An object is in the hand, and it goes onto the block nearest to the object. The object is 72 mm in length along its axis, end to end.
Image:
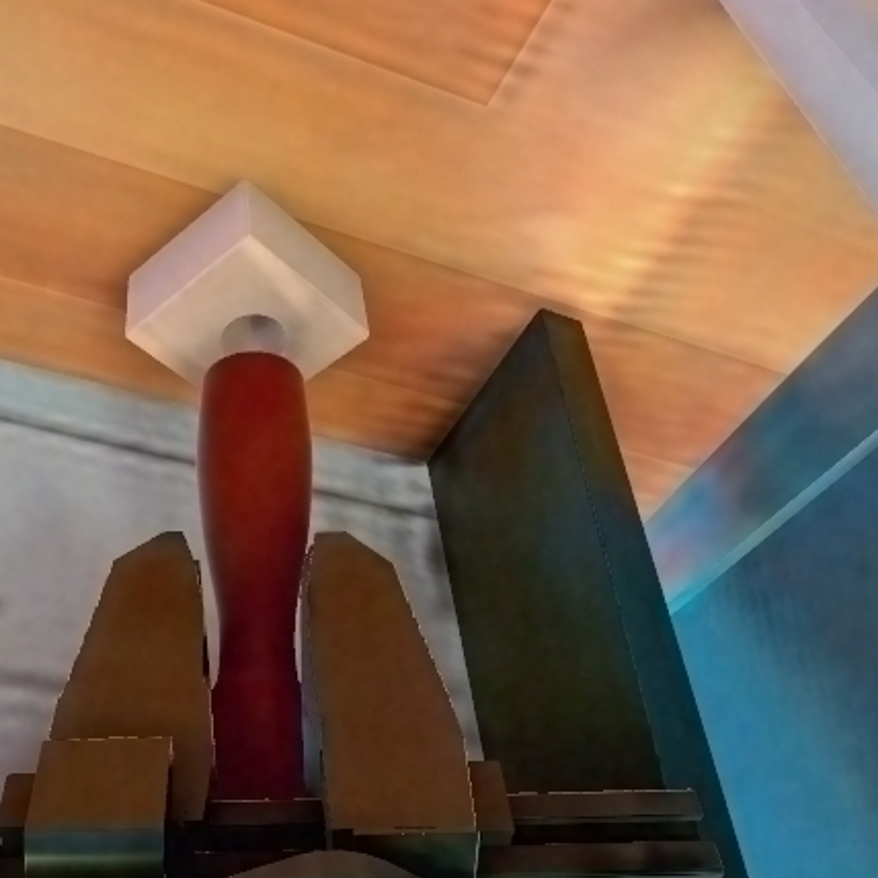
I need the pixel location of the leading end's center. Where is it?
[253, 383]
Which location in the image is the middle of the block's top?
[248, 337]
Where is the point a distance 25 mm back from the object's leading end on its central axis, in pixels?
[255, 509]
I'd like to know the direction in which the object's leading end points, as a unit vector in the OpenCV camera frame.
[-0.01, -0.79, 0.62]
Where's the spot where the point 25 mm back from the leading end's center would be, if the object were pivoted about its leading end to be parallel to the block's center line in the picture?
[259, 497]
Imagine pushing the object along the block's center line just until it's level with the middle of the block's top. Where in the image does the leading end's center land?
[251, 356]
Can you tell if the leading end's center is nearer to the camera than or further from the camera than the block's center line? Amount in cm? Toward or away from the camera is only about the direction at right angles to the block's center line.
0.4 cm further
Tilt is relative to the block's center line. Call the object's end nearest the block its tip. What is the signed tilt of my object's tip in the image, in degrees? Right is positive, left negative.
2°
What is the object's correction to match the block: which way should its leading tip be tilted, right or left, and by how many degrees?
Left, 2 degrees
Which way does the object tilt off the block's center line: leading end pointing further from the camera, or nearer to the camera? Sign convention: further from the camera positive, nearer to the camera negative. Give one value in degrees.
-7
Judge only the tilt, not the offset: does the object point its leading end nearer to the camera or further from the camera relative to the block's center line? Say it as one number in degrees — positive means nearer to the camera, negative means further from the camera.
7
